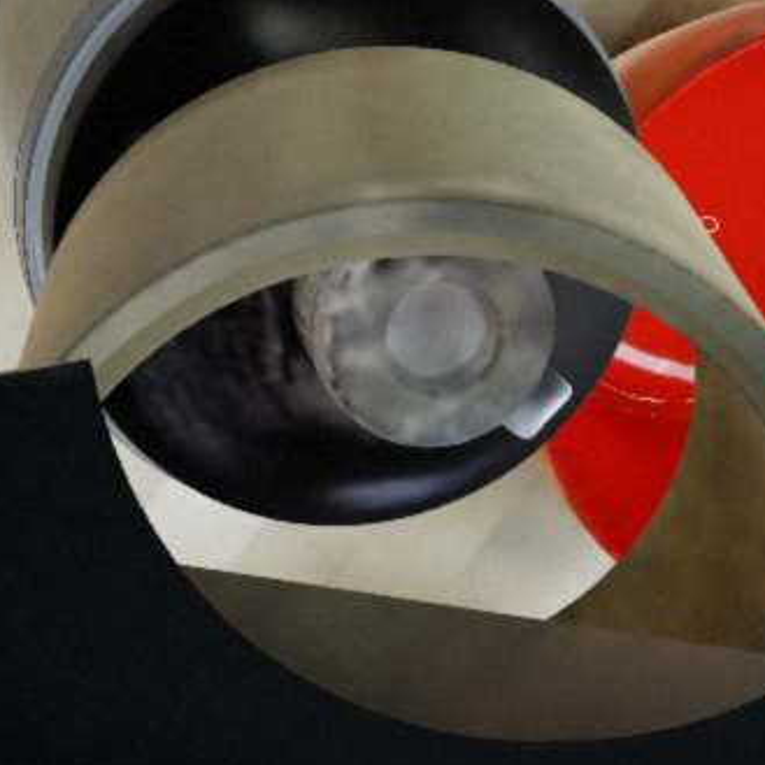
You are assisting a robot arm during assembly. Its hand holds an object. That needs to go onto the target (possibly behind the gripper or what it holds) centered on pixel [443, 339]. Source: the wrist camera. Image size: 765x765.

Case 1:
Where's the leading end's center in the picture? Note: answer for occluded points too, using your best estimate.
(388, 394)
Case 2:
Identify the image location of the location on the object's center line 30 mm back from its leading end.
(413, 538)
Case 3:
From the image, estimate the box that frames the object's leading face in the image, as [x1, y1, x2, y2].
[29, 46, 736, 695]
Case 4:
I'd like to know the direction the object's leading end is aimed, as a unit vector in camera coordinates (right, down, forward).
[-0.11, -0.40, 0.91]
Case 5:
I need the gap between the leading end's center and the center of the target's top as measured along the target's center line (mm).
10.9 mm
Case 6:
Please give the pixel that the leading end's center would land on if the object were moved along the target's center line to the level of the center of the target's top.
(360, 355)
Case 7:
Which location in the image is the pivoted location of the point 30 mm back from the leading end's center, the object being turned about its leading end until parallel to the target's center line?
(484, 525)
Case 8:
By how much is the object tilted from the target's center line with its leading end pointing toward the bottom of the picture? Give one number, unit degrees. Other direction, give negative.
-1.0
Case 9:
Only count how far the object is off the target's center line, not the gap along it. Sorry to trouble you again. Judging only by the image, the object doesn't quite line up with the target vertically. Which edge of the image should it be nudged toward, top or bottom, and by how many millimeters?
Top, 0.8 mm
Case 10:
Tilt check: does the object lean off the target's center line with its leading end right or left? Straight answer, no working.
Right
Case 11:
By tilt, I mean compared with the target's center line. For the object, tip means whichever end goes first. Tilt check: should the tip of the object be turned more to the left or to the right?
left
